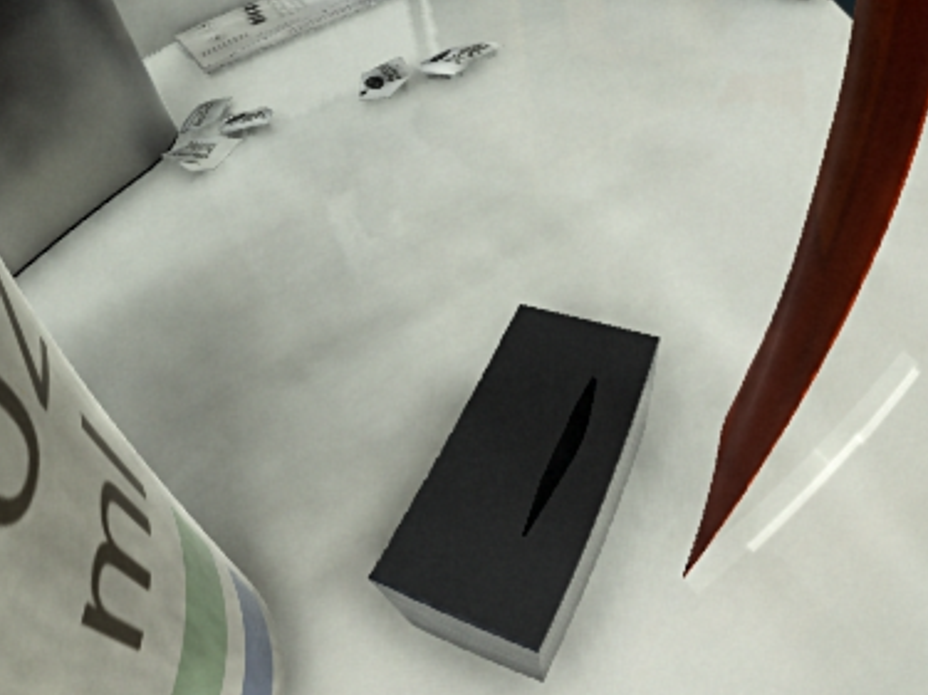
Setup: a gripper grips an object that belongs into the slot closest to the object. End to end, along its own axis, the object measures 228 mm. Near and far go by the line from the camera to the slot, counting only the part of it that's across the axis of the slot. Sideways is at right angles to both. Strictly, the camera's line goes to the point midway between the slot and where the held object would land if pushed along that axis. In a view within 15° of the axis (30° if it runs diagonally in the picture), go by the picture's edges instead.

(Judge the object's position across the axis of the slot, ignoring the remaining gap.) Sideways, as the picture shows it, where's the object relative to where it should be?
Too far right
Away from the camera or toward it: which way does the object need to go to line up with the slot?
away
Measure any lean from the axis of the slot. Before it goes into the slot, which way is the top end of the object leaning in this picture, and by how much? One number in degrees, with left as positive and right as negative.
-6°
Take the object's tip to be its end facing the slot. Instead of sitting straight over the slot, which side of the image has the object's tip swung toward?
Left
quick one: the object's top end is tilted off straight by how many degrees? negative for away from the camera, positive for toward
-7°
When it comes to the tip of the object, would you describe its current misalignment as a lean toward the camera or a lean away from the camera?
Toward
